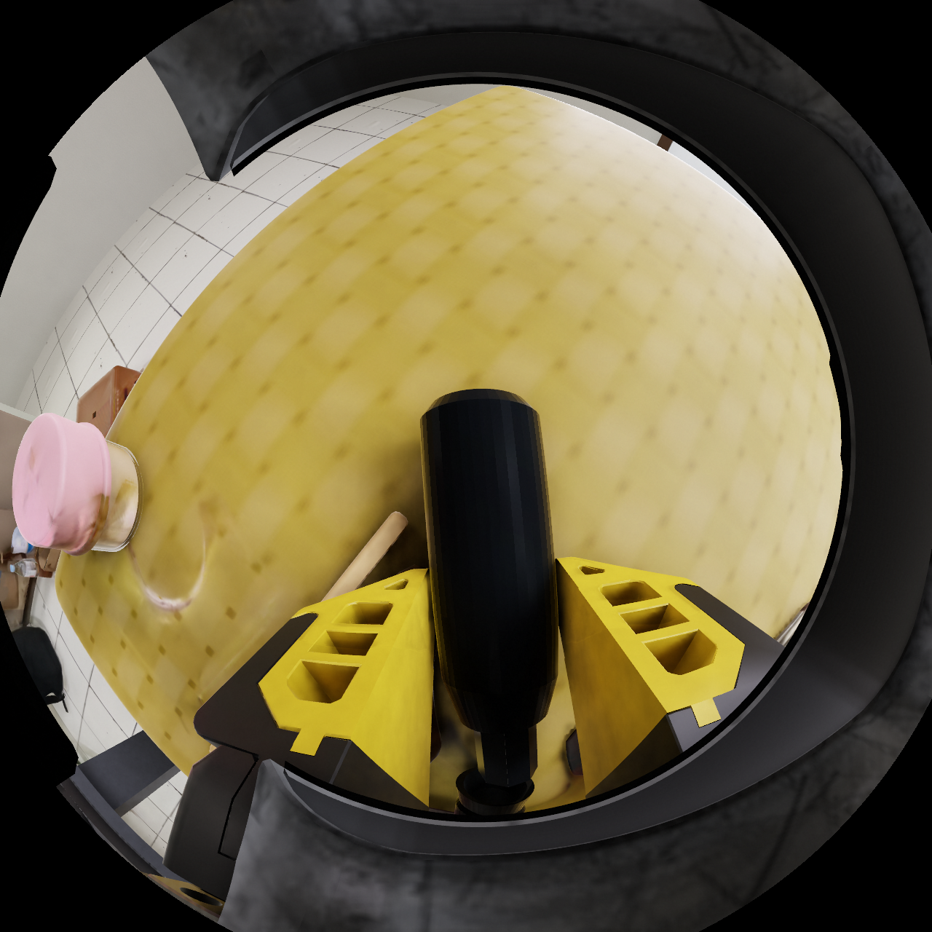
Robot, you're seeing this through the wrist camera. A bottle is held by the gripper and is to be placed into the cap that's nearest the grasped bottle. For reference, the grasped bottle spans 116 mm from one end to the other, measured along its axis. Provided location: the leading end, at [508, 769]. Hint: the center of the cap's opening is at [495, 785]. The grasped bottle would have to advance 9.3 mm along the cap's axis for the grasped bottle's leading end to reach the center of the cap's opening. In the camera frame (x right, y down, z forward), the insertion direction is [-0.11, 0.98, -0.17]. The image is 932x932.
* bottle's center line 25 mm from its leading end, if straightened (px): [520, 708]
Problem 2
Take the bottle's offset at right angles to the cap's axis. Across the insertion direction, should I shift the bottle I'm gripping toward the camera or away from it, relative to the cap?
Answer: I should shift it away from the camera.
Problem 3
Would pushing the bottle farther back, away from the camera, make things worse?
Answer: No
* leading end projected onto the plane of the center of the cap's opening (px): [503, 789]
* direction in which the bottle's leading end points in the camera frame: [0.08, 0.98, -0.16]
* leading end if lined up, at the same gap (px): [499, 765]
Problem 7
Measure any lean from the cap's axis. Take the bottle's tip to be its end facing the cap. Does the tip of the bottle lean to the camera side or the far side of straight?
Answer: It leans to the far side, by 3°.
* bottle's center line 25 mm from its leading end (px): [504, 709]
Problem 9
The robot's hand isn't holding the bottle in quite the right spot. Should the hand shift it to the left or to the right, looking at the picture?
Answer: It should shift it to the left.
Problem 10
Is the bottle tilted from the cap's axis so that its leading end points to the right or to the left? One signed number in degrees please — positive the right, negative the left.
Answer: 11
